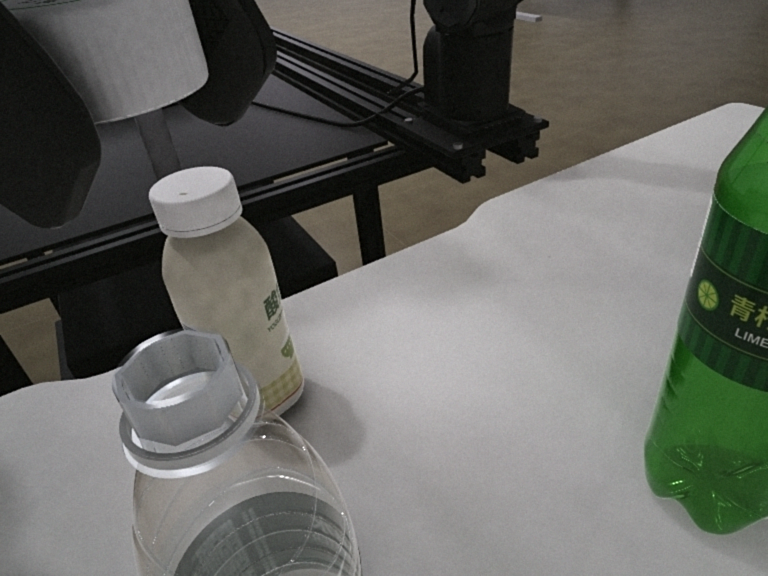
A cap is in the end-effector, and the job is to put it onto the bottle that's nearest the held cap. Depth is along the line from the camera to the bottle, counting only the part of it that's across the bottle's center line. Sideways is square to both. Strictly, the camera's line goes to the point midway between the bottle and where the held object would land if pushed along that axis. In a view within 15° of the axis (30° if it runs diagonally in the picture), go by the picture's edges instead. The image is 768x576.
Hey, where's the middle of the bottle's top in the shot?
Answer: (171,364)
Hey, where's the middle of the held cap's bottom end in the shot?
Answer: (109,94)
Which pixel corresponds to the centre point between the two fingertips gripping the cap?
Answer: (173,126)
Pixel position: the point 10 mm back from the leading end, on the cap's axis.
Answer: (82,25)
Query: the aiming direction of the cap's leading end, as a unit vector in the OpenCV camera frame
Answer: [0.10, 0.80, 0.59]
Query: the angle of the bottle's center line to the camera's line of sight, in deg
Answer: 52°
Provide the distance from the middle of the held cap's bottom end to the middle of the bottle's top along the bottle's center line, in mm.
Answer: 57.8 mm
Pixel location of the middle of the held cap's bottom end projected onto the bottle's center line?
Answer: (53,100)
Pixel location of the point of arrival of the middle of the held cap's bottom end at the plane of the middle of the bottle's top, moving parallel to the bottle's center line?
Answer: (212,361)
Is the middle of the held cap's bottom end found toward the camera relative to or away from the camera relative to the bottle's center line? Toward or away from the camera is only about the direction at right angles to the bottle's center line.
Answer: toward
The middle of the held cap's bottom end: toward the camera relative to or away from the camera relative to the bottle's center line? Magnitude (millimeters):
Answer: toward, 4.6 mm
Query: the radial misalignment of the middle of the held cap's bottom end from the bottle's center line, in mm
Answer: 9.2 mm
